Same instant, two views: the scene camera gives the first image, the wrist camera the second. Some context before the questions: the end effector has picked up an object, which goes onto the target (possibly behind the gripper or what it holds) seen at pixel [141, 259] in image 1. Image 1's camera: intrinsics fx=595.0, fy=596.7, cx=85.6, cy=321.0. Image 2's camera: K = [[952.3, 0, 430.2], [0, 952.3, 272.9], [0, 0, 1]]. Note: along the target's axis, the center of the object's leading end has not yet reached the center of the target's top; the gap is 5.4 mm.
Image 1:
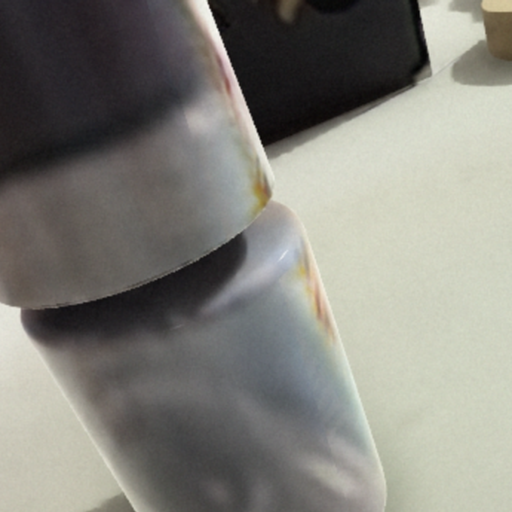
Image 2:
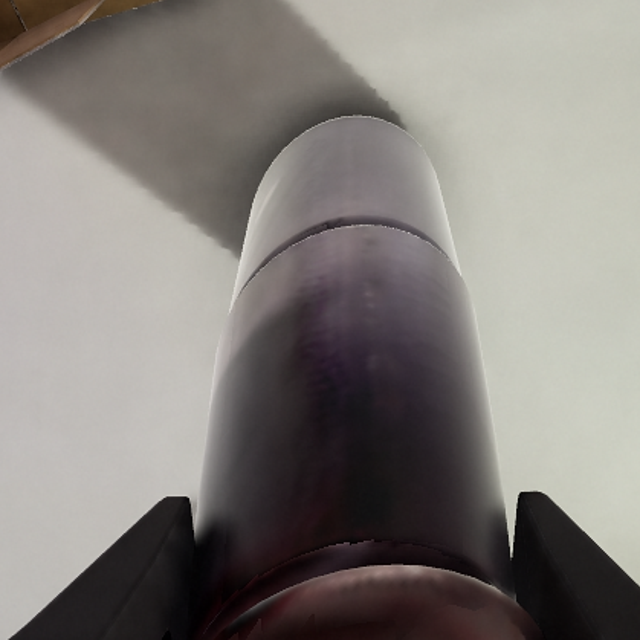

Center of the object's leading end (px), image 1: (116, 231)
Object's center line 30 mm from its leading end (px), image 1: (18, 27)
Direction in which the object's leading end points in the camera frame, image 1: [0.43, 0.80, 0.41]
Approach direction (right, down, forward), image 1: [0.45, 0.80, 0.40]
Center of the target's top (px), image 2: (346, 354)
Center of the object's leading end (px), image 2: (346, 363)
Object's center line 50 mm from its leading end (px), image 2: (350, 620)
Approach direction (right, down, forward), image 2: [-0.08, -0.48, 0.87]
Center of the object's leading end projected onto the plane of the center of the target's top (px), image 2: (346, 344)
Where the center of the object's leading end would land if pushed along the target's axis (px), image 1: (131, 262)
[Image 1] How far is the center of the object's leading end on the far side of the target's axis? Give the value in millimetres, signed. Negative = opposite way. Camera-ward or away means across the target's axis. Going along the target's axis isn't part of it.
+1.0
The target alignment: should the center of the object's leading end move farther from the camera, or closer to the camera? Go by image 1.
Closer
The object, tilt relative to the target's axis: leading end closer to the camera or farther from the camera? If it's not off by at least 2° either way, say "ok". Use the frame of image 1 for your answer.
ok
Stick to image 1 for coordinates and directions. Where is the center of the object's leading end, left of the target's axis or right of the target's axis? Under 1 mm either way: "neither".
Left
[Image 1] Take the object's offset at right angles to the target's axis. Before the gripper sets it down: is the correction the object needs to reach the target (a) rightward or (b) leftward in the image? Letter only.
a
